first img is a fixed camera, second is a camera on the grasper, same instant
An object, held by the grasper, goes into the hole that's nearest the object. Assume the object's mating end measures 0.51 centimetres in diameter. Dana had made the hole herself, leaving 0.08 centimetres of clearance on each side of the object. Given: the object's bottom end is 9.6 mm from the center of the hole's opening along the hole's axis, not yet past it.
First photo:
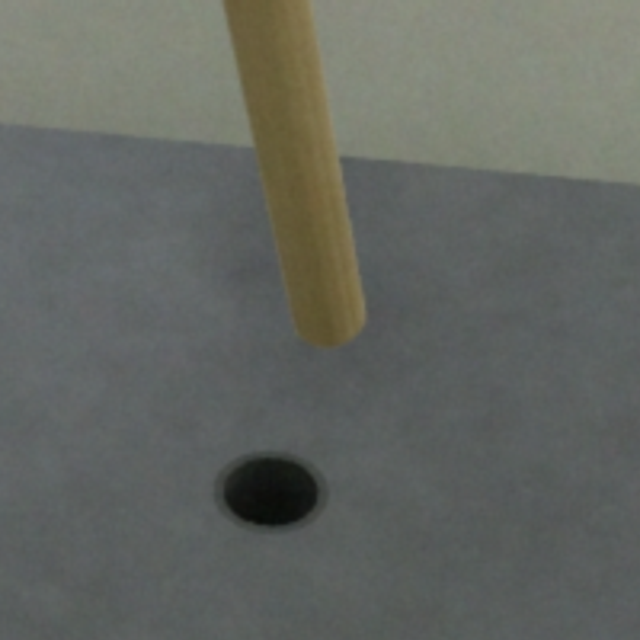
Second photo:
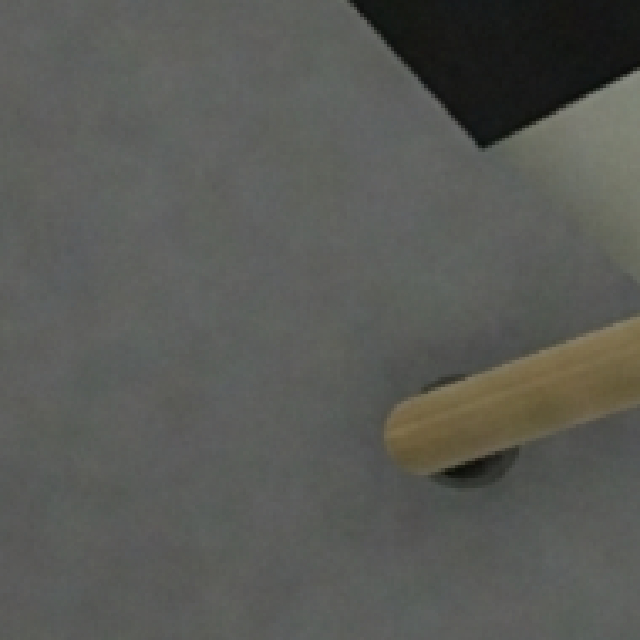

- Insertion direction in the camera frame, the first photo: [-0.05, 0.64, 0.76]
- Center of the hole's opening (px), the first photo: [270, 491]
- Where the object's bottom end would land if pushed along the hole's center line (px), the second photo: [362, 471]
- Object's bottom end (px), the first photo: [330, 326]
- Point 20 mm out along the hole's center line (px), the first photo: [277, 269]
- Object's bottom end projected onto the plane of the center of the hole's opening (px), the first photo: [325, 428]

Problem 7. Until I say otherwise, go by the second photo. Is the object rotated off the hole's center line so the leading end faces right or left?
Left

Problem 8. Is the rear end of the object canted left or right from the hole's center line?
Right
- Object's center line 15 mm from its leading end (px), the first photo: [299, 165]
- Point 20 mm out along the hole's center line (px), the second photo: [577, 361]
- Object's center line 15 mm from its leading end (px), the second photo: [543, 393]
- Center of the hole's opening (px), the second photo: [463, 432]
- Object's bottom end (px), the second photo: [413, 438]

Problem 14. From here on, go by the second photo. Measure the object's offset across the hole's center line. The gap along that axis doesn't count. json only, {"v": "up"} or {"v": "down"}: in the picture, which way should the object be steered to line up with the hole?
{"v": "up"}

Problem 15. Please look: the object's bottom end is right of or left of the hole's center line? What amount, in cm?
0.63 cm left

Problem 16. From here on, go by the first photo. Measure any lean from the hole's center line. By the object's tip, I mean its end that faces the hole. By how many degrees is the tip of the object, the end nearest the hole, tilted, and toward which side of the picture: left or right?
10° to the right

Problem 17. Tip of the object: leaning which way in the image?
Right

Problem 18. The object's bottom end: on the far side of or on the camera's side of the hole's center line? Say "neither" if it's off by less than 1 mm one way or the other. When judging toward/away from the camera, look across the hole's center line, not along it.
Far side

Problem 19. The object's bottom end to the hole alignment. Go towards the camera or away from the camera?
Towards
